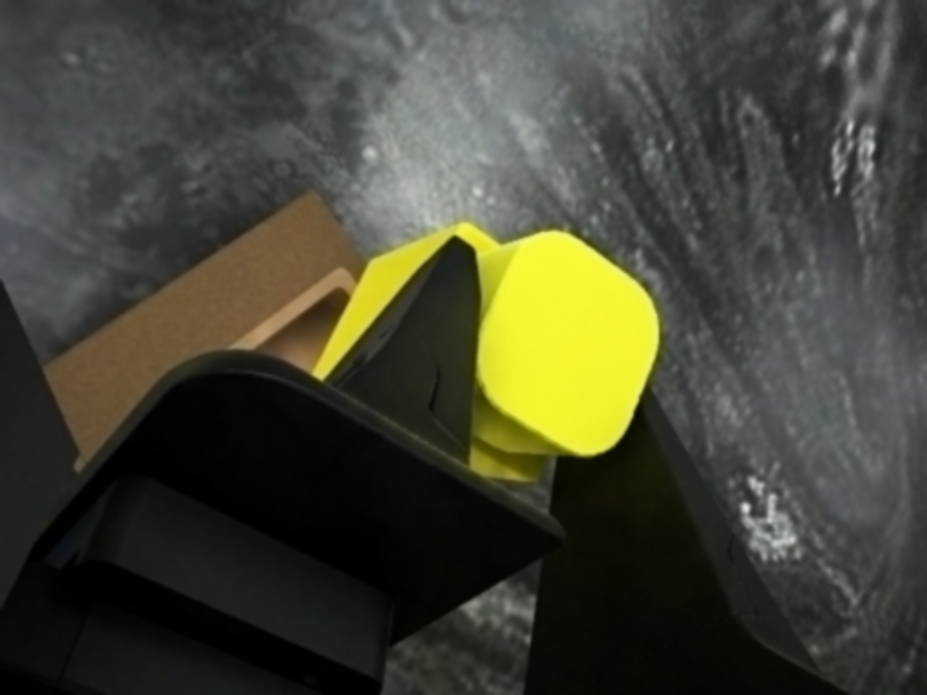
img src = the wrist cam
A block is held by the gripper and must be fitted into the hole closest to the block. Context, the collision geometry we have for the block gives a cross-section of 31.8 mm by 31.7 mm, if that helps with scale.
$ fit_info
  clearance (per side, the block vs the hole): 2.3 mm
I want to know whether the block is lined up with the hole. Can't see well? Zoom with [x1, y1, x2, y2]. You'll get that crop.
[100, 150, 600, 650]
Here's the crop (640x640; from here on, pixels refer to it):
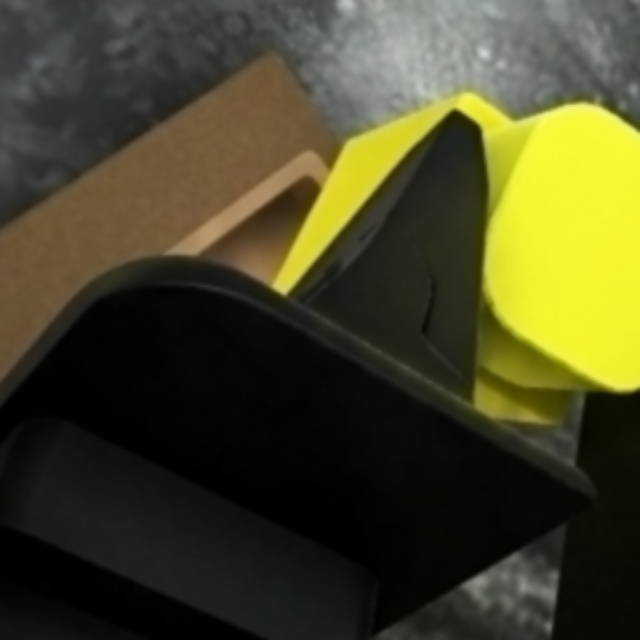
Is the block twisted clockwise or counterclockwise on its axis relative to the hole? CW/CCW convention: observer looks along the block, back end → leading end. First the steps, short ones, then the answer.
Across its leading end, its midline runs from [344, 367] to [430, 188]
Matched to the hole, that would run from [312, 338] to [459, 217]
So it's rolled about 25° counterclockwise
Answer: counterclockwise
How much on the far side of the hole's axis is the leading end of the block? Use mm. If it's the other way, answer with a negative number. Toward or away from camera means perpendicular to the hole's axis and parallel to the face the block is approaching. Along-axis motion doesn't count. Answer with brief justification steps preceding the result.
Leading end at [388, 275], hole at [294, 308]
Gap along the axis ≈ 33.6 mm
Pushed straight in, it lands at [311, 297]
Its miss has a component of 19.9 px farther from the camera
Scale that way ≈ 5.22 px/mm
Offset = 19.9 / 5.22 = 3.8 mm
Answer: 3.8
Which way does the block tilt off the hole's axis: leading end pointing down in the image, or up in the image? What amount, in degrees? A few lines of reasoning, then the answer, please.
Leading end at [388, 275]
50 mm back along its center line: [569, 251]
If it were straight, that would be at [567, 225]
The difference has a component of 26.1 px down in the image
At about 8.59 px/mm, that's 26.1 / 8.59 = 3.0 mm
Its back end leans asin(3.0 / 50) = 3° that way, so its leading end points up in the image
Answer: up, 3°
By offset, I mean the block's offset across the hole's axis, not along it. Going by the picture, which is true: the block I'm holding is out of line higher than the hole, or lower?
higher
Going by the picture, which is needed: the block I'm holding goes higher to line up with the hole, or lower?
lower
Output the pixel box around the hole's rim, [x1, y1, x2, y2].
[151, 171, 421, 453]
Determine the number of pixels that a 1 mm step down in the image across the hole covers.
5.6
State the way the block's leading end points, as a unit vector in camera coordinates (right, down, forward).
[-0.48, 0.07, 0.87]
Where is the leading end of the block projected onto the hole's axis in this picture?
[369, 288]
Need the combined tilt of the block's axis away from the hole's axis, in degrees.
4°
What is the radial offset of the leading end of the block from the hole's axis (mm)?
4.0 mm
